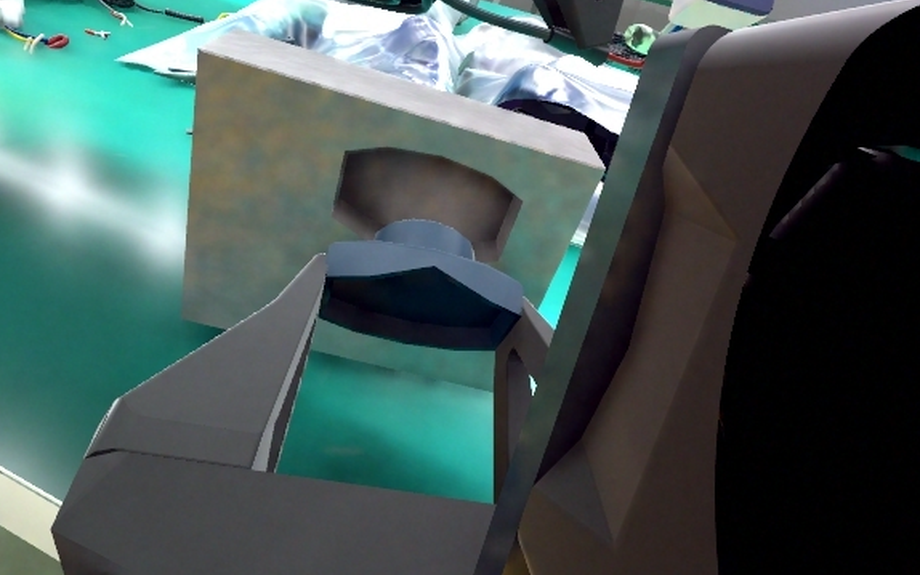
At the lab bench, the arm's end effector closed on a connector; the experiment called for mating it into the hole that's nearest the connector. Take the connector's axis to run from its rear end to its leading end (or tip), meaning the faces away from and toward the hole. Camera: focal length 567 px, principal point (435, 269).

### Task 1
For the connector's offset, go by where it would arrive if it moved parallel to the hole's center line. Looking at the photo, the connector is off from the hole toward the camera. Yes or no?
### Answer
No

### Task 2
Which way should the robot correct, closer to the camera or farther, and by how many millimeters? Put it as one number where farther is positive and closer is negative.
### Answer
-2 mm

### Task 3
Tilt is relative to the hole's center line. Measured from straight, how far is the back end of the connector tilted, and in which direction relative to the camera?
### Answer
22.2°, away from the camera

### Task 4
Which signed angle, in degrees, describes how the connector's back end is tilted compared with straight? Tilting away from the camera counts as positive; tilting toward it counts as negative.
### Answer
+22.2°
